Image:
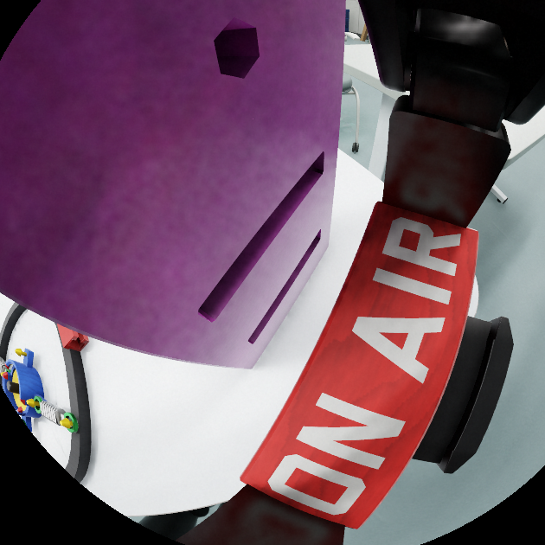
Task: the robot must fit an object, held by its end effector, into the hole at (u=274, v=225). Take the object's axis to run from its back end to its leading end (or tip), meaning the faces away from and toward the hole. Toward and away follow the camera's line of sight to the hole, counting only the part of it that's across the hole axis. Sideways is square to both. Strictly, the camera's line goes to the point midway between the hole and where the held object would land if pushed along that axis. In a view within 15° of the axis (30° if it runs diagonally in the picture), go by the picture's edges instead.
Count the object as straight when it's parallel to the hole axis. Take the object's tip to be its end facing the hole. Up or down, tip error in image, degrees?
Down 5°
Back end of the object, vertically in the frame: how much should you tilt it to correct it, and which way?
5°, down
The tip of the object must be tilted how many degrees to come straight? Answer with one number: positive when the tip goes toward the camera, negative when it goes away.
+6°
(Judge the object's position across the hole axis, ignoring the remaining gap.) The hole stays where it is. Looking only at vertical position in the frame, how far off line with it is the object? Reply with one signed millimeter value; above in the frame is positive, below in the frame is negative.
-22.9 mm
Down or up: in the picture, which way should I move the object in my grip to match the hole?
up
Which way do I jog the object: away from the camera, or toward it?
away
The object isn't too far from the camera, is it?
No, it isn't.
